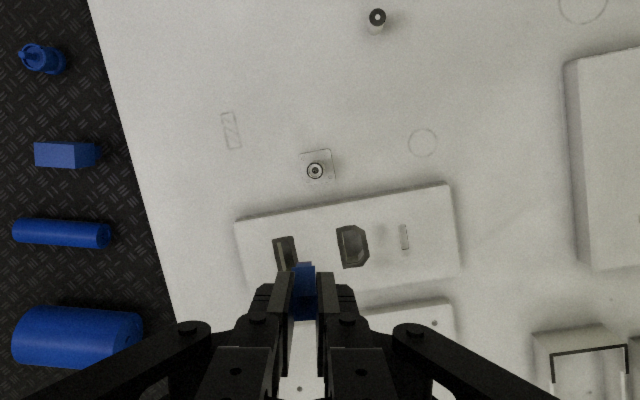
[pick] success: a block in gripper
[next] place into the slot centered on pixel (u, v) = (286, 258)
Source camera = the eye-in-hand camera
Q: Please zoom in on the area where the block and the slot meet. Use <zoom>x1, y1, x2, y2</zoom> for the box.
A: <zoom>230, 180, 360, 310</zoom>
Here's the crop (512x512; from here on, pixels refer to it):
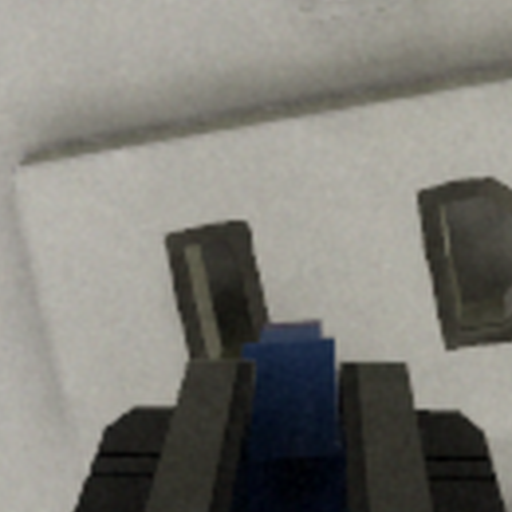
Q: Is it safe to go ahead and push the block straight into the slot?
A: Not yet. Swing the block's back end 4° left and 2° away from the camera, pivoting on its leading end. Roll it 6° counterclockwise, as seen from its back end. Shift the block 13 mm left and 9 mm away from the camera. Then slide it straight in.
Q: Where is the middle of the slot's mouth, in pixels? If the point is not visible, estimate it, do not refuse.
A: [222, 308]
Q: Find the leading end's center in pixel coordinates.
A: [298, 400]
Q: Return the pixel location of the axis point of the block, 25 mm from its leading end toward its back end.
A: [294, 501]
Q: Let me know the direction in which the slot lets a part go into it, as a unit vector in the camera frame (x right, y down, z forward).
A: [0.06, -0.19, 0.98]
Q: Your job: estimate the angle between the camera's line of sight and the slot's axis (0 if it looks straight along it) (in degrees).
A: 21°
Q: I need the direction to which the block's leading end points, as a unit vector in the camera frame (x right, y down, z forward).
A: [-0.02, -0.17, 0.98]
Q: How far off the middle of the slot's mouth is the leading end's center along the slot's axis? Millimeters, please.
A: 42 mm
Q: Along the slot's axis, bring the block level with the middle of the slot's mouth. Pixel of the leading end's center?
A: [327, 280]
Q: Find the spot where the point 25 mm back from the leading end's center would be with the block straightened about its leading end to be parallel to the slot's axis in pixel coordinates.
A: [273, 504]
